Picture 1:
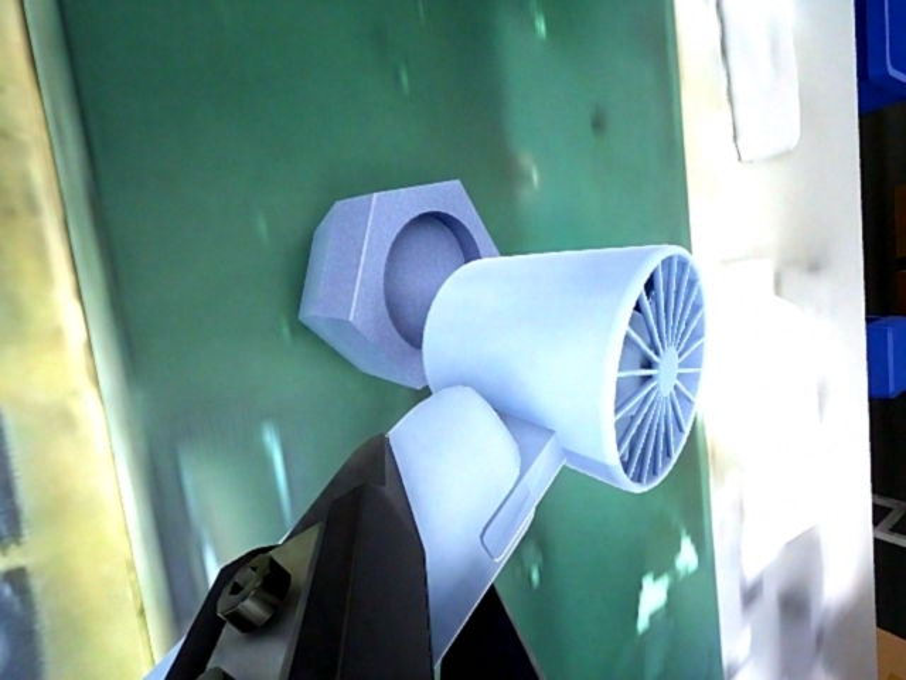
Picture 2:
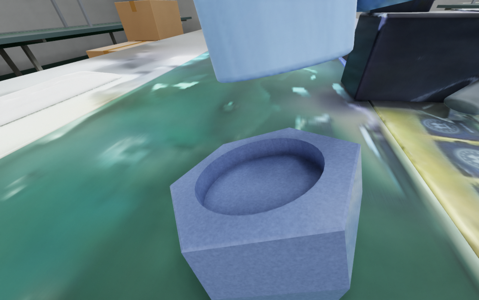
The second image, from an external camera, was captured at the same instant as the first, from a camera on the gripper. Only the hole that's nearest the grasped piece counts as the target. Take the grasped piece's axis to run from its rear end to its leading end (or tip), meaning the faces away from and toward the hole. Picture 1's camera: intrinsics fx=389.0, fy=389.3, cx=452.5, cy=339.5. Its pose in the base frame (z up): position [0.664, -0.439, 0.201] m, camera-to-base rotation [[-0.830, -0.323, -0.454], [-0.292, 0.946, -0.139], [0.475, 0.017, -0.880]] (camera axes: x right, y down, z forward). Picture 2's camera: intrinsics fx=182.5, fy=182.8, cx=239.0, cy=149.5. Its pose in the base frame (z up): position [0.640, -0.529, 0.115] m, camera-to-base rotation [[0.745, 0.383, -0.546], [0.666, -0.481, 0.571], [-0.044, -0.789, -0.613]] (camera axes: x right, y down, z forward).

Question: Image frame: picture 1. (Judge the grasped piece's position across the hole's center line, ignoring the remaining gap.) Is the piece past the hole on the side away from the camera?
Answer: No
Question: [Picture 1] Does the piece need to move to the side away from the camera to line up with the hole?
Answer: Yes
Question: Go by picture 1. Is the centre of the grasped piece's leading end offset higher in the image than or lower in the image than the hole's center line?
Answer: Lower
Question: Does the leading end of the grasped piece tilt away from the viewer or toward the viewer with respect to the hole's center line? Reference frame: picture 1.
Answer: Away
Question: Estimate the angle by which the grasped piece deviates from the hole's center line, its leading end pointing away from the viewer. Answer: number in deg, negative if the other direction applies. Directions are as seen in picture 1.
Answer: 5
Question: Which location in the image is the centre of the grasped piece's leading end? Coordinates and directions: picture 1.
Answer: [484, 340]
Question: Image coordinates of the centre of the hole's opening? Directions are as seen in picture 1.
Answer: [440, 284]
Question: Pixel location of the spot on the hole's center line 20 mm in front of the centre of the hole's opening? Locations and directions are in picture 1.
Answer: [478, 285]
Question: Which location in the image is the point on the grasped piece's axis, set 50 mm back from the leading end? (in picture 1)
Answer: [643, 367]
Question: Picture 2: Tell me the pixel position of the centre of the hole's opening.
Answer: [255, 166]
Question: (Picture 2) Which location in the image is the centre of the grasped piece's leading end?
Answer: [278, 66]
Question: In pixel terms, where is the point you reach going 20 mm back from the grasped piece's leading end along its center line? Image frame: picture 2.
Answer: [271, 7]
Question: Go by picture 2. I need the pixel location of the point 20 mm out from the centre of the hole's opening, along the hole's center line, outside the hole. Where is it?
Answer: [242, 125]
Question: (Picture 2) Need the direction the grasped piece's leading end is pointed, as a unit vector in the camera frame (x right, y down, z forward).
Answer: [0.22, 0.87, 0.44]
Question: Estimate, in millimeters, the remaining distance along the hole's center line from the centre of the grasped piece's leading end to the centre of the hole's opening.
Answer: 36.2 mm
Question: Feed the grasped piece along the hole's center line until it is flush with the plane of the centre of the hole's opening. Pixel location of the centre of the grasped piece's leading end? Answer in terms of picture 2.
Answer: [294, 144]
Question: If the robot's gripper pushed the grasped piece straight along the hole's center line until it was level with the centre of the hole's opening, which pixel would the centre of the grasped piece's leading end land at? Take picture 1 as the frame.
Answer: [411, 329]
